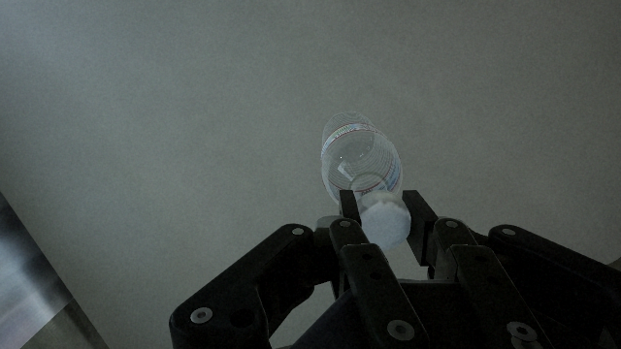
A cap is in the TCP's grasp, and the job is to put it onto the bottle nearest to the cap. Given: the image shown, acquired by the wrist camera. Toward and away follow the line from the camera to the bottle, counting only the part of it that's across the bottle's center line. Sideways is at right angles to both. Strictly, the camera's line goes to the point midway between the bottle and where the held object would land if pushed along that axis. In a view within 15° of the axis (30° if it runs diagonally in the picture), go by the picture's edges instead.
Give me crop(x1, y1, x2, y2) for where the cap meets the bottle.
crop(340, 150, 470, 280)
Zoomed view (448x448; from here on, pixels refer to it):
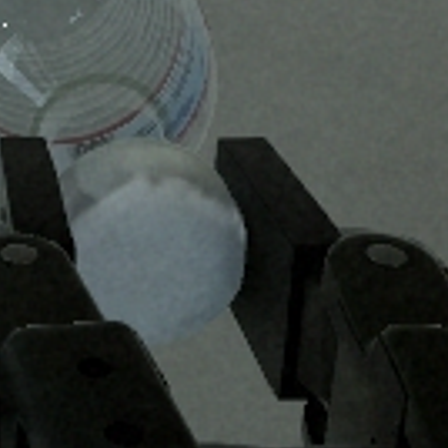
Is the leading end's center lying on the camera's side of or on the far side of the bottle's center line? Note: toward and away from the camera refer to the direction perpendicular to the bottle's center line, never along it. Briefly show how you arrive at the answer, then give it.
Leading end at (134, 225), bottle at (108, 162)
Gap along the axis ≈ 39.1 mm
Pushed straight on, it lands at (98, 130)
Its miss has a component of 34.2 px towards the camera
Scale that way ≈ 5.08 px/mm
Offset = 34.2 / 5.08 = 6.7 mm
So: Camera's side
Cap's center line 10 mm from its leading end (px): (148, 258)
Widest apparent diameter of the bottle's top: 125 px
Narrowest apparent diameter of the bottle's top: 111 px
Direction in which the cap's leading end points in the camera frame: [0.02, -0.33, 0.94]
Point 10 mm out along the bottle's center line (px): (116, 185)
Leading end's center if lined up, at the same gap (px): (146, 264)
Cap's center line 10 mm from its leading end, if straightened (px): (147, 257)
